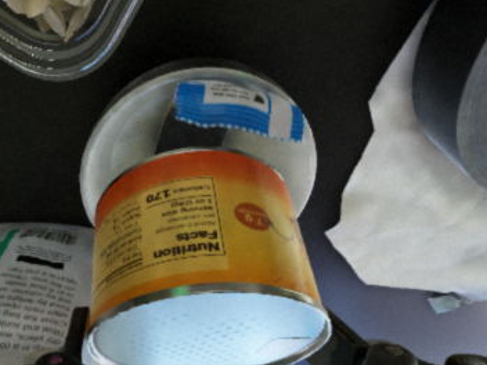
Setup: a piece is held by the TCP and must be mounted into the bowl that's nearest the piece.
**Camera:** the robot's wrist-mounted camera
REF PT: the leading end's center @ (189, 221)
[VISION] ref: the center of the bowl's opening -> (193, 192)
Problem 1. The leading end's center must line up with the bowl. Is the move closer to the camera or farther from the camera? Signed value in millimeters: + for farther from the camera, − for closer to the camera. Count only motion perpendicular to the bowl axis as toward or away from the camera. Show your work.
Leading end at (189, 221), bowl at (193, 192)
Gap along the axis ≈ 30.7 mm
Pushed straight in, it lands at (185, 184)
Its miss has a component of 9.5 px closer to the camera
Scale that way ≈ 1.7 px/mm
Offset = 9.5 / 1.7 = 5.6 mm
So: 5.6
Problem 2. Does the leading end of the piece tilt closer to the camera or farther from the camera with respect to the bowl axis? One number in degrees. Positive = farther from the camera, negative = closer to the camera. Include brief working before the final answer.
If it were straight, the piece would be seen about 38° from end-on
It's seen about 51° from end-on
Its back end leans 51 - 38 = 13° farther from the camera, so its leading end points closer to the camera
So: -13
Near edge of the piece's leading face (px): (180, 148)
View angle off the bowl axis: 34°
